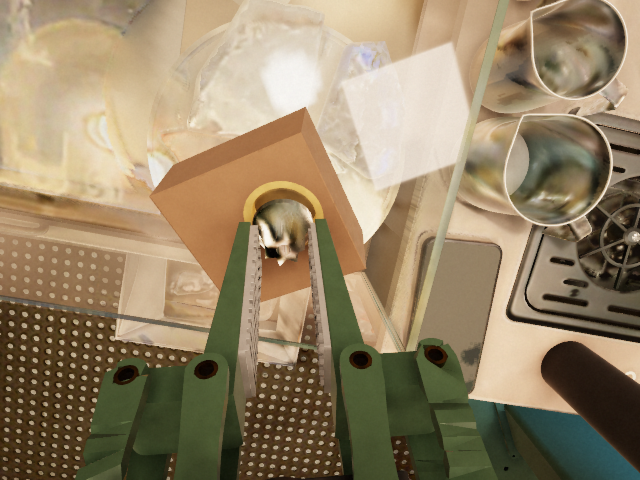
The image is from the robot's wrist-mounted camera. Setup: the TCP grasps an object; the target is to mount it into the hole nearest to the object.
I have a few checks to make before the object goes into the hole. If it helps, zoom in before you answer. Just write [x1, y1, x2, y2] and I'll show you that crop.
[210, 140, 340, 270]
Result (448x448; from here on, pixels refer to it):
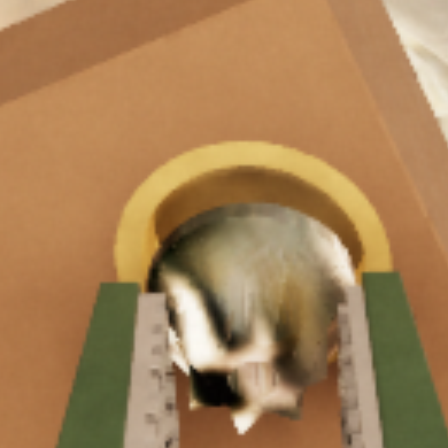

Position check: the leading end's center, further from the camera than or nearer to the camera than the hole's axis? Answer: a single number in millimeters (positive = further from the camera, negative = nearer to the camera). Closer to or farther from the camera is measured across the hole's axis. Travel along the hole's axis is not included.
1.6

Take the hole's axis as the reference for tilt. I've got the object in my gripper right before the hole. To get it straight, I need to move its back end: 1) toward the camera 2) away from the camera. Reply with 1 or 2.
1

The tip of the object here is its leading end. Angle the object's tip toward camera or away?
away

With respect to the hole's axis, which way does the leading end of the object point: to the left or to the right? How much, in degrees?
7° left

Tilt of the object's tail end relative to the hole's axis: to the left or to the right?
Right

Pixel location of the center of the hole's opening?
[253, 266]

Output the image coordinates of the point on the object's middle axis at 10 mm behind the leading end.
[252, 338]

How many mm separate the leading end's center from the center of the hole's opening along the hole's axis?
3.2 mm

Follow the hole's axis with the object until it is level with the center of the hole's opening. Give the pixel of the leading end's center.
[254, 277]
